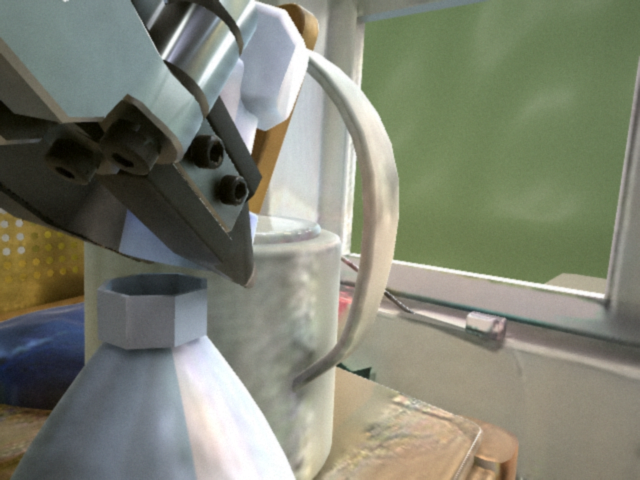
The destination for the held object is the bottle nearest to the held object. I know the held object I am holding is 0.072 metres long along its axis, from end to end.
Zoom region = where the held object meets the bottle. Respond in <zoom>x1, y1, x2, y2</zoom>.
<zoom>10, 100, 360, 450</zoom>
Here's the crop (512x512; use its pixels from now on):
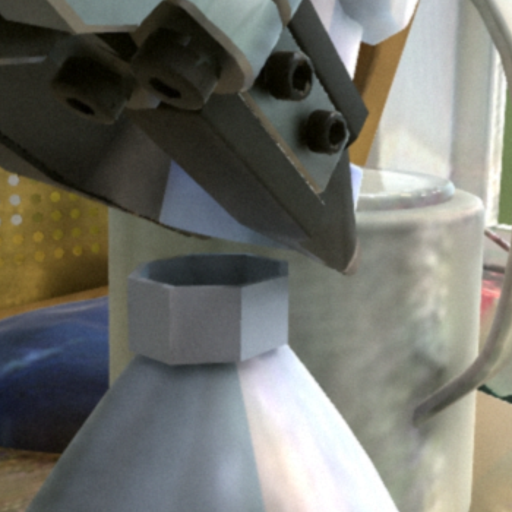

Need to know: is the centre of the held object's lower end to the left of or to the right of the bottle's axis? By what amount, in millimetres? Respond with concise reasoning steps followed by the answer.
Bottom at (256, 236), bottle at (213, 268)
Gap along the axis ≈ 5.3 mm
Pushed straight on, it lands at (256, 265)
Its miss has a component of 42.8 px to the right
Scale that way ≈ 5.99 px/mm
Offset = 42.8 / 5.99 = 7.1 mm
Answer: Right, 7.1 mm

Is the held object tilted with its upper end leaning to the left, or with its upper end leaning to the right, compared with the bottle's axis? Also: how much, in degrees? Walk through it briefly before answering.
Bottom at (256, 236)
10 mm back along its center line: (267, 181)
If it were straight, that would be at (257, 180)
The difference has a component of 10.9 px to the right
At about 5.87 px/mm, that's 10.9 / 5.87 = 1.9 mm
Its upper end leans asin(1.9 / 10) = 11° that way, so its bottom points to the left
Answer: Right, 11°

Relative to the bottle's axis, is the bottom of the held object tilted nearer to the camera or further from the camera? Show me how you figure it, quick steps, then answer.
If it were straight, the held object would be seen about 79° from end-on
It's seen about 86° from end-on
Its upper end leans 86 - 79 = 7° further from the camera, so its bottom points nearer to the camera
Answer: Nearer

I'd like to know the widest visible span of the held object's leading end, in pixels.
190 px

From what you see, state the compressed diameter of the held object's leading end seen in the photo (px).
14 px

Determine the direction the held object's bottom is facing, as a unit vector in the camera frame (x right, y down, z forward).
[-0.19, 0.98, -0.03]

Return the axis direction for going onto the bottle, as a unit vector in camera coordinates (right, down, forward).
[-0.05, 0.99, 0.14]

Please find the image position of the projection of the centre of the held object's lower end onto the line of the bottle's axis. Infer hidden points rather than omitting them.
(213, 239)
